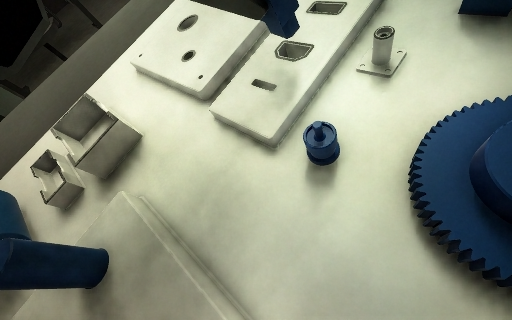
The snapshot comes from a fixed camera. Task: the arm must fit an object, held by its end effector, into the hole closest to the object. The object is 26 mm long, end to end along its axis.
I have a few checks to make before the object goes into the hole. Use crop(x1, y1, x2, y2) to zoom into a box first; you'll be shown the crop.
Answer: crop(230, 0, 330, 100)
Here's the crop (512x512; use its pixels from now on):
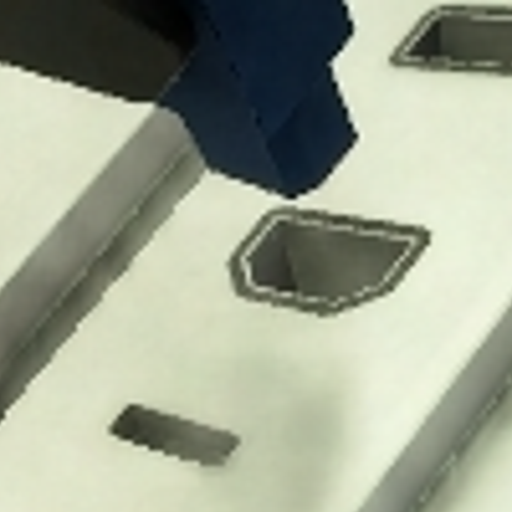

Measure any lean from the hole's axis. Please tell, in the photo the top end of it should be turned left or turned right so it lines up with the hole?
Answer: right

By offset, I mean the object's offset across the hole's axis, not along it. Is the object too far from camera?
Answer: No

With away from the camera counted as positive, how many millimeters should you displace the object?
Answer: 2 mm

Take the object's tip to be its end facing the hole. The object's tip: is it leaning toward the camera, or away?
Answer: away

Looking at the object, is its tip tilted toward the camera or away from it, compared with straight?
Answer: away
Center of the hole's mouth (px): (317, 260)
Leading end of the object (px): (274, 152)
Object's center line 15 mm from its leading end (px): (212, 20)
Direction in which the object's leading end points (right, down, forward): [0.47, 0.32, 0.82]
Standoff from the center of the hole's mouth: 15 mm
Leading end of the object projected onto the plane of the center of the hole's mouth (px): (309, 278)
